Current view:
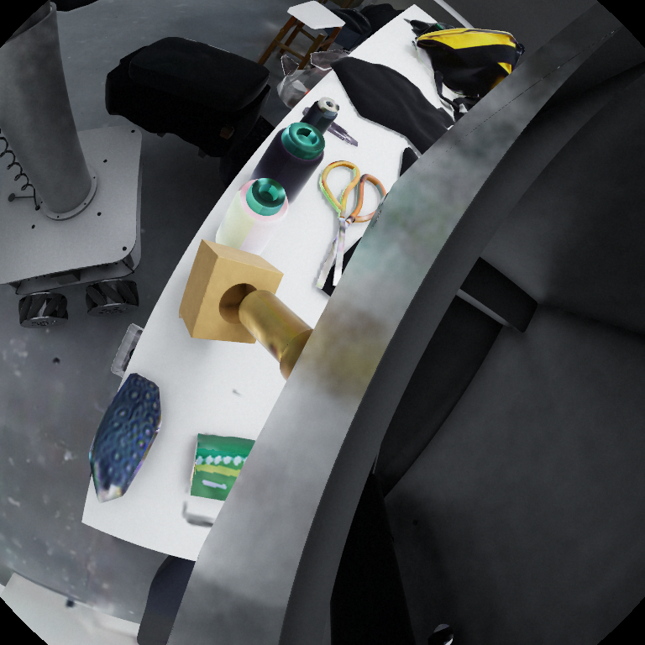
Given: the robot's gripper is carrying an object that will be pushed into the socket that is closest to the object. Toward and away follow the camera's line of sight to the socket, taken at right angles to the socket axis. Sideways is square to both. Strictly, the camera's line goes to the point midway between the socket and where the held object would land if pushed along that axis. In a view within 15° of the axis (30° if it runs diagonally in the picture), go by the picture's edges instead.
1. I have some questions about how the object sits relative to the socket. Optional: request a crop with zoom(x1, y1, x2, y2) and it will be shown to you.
zoom(170, 220, 330, 380)
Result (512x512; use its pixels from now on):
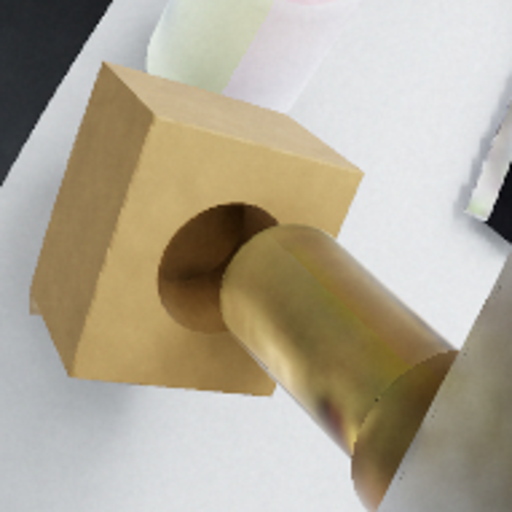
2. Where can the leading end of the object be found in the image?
[282, 285]
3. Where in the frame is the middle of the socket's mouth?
[224, 269]
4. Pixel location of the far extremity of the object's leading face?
[317, 327]
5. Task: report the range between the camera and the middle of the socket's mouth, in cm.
22.5 cm
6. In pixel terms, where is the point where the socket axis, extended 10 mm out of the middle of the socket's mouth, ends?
[240, 289]
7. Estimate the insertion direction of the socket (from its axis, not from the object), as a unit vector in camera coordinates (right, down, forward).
[-0.58, -0.48, 0.65]
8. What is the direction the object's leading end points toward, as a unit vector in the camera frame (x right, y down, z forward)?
[-0.56, -0.42, 0.71]
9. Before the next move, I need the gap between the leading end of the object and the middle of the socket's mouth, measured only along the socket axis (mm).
9.0 mm
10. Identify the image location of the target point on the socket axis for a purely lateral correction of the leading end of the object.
[239, 287]
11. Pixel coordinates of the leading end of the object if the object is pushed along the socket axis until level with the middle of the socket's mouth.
[266, 269]
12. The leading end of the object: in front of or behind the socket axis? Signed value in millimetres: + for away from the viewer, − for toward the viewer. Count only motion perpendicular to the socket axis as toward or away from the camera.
8.3
